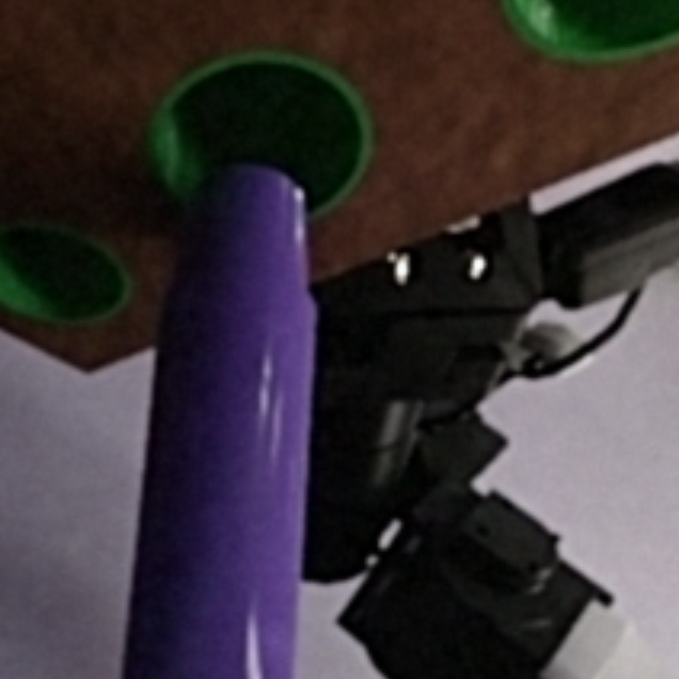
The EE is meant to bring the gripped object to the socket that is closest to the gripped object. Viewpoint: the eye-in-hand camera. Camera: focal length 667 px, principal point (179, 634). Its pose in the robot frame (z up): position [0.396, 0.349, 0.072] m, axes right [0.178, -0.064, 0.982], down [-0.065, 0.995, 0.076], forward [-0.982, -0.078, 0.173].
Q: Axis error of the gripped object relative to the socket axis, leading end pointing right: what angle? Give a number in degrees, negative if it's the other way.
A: 1
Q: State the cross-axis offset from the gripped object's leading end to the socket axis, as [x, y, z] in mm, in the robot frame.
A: [12.0, 0.0, -1.0]
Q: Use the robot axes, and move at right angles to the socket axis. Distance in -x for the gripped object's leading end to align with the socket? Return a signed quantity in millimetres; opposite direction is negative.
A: -12
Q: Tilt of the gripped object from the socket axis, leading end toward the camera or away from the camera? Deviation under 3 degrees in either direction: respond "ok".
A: ok
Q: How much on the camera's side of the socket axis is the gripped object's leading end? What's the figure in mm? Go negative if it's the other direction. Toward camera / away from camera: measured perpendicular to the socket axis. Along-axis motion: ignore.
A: -12
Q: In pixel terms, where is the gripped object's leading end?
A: (245, 206)
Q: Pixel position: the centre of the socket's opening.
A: (258, 156)
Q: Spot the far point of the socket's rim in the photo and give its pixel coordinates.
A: (253, 225)
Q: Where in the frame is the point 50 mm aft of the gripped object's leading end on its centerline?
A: (226, 444)
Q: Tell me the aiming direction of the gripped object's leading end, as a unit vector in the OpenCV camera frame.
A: [0.08, -0.99, 0.07]
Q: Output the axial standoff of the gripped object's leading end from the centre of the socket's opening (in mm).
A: 1 mm
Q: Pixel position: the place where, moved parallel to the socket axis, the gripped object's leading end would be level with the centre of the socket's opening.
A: (245, 202)
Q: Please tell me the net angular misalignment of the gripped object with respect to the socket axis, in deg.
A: 1 degree
